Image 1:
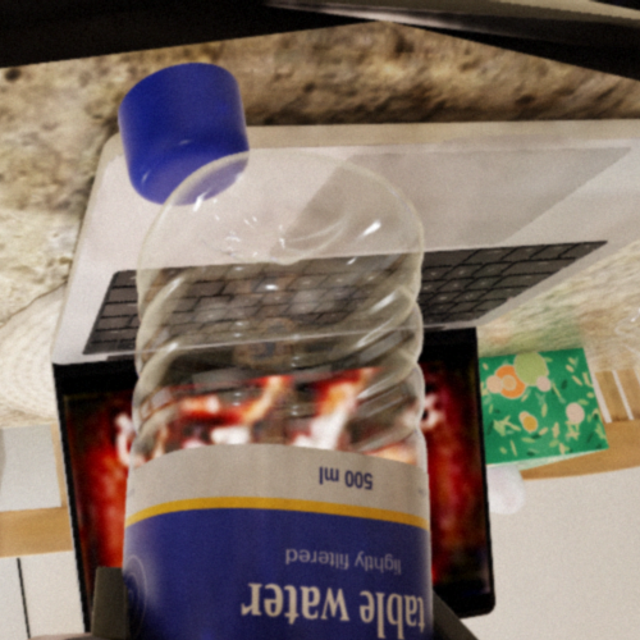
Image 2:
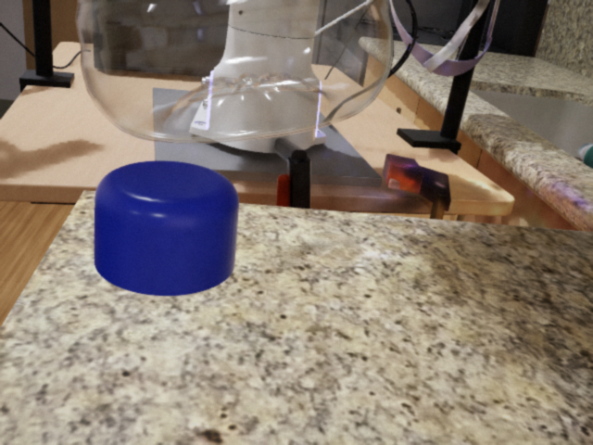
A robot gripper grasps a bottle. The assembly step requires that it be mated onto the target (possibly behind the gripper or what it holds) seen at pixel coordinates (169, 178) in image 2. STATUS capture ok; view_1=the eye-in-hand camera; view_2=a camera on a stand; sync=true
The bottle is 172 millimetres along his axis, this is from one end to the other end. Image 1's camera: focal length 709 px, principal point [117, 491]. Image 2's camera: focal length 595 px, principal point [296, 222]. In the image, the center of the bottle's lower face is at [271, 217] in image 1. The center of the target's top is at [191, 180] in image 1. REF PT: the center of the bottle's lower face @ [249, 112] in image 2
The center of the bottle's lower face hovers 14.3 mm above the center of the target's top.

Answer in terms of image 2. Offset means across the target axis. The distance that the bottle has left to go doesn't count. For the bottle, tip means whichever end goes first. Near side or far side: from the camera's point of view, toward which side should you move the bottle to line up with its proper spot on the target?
Near side

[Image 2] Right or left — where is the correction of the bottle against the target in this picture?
Left

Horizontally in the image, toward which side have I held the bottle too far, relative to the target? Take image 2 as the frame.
The right.

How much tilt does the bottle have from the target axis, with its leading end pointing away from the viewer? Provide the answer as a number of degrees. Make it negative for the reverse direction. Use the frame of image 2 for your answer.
-1

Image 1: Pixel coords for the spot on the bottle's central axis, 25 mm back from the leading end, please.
[270, 312]

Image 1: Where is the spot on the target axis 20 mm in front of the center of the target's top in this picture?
[204, 255]

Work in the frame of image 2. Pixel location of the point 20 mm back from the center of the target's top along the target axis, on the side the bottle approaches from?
[173, 85]

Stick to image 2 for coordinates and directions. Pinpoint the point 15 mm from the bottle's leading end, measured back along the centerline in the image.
[240, 41]

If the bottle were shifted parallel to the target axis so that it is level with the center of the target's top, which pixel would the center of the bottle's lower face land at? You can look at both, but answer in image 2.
[243, 173]

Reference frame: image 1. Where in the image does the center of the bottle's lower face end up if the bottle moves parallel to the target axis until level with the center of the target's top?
[261, 162]
